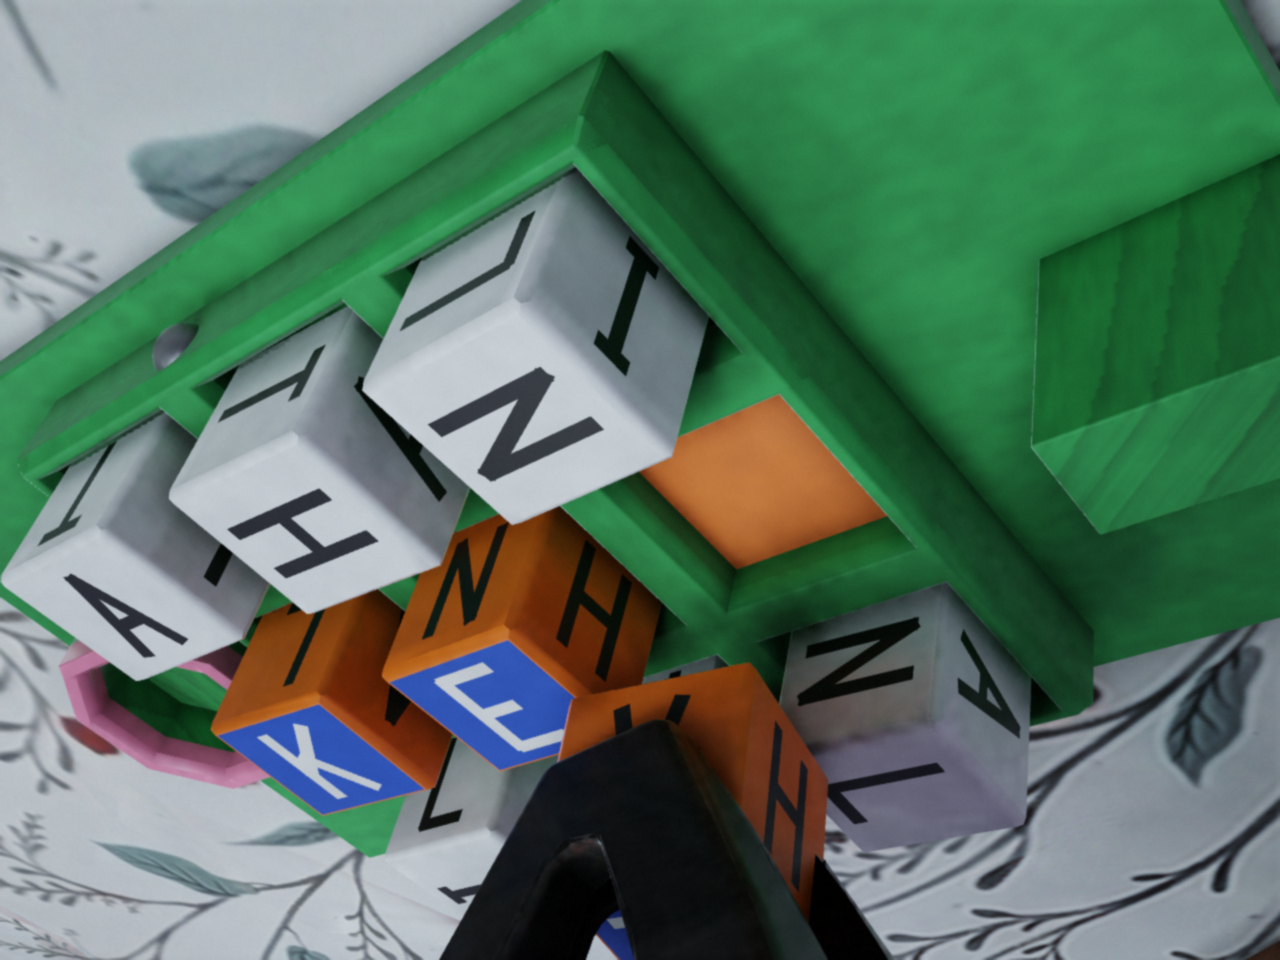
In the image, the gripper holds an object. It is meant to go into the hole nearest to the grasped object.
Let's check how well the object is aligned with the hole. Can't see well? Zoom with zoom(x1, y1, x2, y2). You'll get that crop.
zoom(400, 280, 1080, 960)
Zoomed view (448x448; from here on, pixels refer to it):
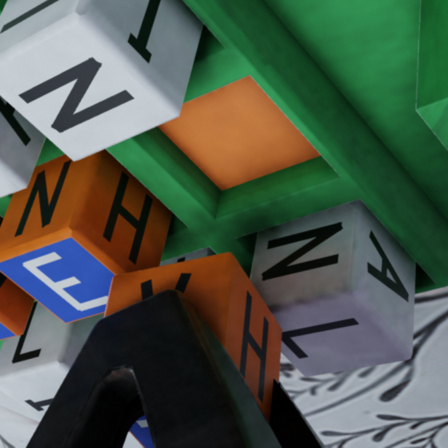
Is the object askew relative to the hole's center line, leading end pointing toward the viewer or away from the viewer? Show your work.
Leading end at (198, 300)
10 mm back along its center line: (190, 356)
If it were straight, that would be at (186, 357)
The difference has a component of 2.2 px toward the viewer
At about 3.52 px/mm, that's 2.2 / 3.52 = 0.6 mm
Its rear end leans asin(0.6 / 10) = 3° that way, so its leading end points away from the viewer
Answer: away
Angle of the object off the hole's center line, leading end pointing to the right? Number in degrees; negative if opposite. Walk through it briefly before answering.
Leading end at (198, 300)
10 mm back along its center line: (190, 356)
If it were straight, that would be at (186, 357)
The difference has a component of 4.1 px to the right
At about 6.97 px/mm, that's 4.1 / 6.97 = 0.6 mm
Its rear end leans asin(0.6 / 10) = 3° that way, so its leading end points to the left
Answer: -3
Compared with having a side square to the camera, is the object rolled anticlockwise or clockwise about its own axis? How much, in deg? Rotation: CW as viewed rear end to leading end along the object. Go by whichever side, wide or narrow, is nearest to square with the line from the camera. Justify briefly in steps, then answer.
Across its leading end, its midline runs from (139, 311) to (259, 288)
Square to the camera, that would run from (132, 290) to (264, 309)
So it's rolled about 30° anticlockwise
Answer: anticlockwise, 30°
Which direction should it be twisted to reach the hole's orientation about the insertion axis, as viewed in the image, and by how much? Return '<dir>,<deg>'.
counterclockwise,12
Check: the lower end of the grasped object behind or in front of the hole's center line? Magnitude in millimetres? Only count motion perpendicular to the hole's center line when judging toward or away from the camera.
behind, 14.1 mm
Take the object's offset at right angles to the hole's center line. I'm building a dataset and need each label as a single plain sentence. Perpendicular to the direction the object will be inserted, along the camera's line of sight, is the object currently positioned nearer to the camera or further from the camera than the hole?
It is positioned further from the camera.
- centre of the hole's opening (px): (231, 153)
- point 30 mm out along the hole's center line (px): (196, 320)
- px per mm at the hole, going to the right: 6.6
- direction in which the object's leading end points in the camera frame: [0.14, -0.69, 0.71]
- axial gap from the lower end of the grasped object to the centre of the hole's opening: 17.7 mm
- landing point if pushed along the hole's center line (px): (217, 209)
